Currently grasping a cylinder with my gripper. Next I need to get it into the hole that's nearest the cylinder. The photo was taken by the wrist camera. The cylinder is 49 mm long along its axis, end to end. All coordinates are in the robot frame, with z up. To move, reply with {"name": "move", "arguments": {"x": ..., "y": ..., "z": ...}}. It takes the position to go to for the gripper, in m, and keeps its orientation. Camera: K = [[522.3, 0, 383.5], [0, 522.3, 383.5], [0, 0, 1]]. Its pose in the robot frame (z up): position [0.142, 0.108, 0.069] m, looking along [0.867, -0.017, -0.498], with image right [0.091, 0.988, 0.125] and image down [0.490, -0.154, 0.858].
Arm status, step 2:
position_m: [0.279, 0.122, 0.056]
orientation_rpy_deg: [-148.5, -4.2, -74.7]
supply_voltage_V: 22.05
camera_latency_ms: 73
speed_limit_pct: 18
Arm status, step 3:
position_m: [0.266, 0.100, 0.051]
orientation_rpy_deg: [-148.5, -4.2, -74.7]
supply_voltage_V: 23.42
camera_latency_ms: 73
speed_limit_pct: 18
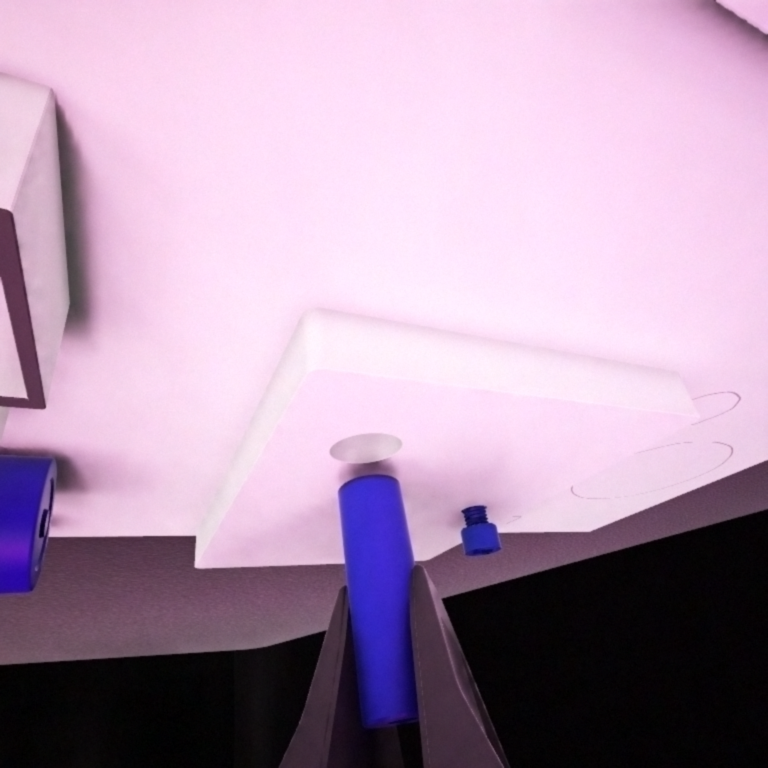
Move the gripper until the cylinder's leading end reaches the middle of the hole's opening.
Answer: {"name": "move", "arguments": {"x": 0.257, "y": 0.101, "z": 0.045}}
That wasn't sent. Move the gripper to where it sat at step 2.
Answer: {"name": "move", "arguments": {"x": 0.279, "y": 0.122, "z": 0.056}}
